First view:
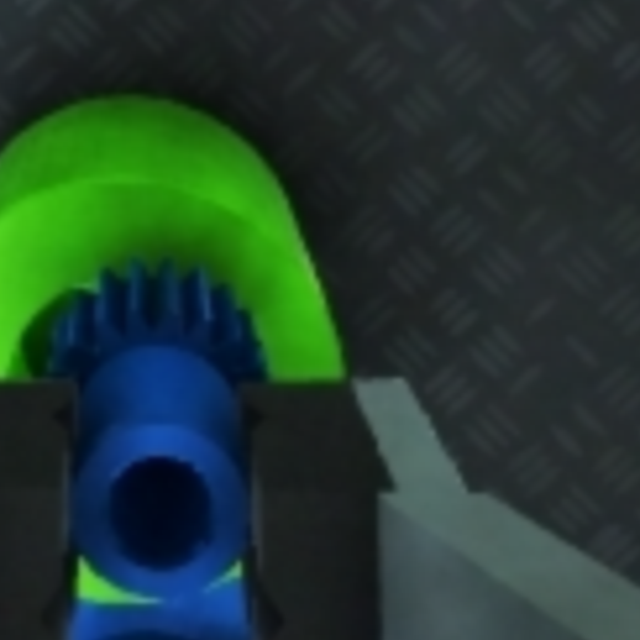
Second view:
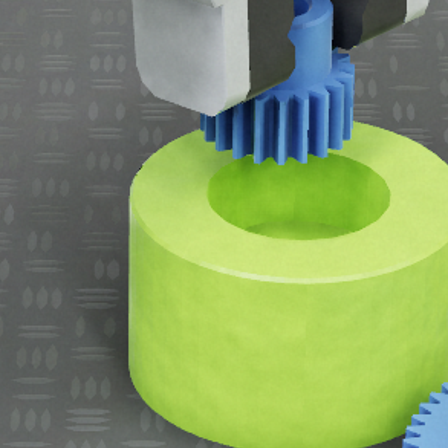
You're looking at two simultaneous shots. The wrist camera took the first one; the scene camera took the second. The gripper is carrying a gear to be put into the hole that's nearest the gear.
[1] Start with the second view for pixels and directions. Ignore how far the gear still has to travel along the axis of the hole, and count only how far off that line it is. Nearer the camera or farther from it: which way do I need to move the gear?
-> Nearer the camera.
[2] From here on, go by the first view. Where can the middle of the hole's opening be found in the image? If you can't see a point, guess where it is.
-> [124, 394]
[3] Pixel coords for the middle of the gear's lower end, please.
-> [155, 361]
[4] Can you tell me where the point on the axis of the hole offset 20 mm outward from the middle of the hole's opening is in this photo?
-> [120, 540]
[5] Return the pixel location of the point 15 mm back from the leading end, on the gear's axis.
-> [158, 465]
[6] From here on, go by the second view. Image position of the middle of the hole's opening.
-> [298, 193]
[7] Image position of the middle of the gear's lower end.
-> [276, 128]
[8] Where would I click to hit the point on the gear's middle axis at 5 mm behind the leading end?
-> [277, 98]
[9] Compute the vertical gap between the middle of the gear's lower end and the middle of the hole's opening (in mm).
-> 6.4 mm
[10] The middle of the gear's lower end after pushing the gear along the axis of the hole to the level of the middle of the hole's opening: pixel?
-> [275, 167]
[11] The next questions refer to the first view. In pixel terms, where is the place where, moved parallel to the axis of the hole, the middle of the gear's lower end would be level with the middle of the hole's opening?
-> [154, 326]
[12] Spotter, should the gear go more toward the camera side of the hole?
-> No
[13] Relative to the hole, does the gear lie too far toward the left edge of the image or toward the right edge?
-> It lies too far toward the right edge.
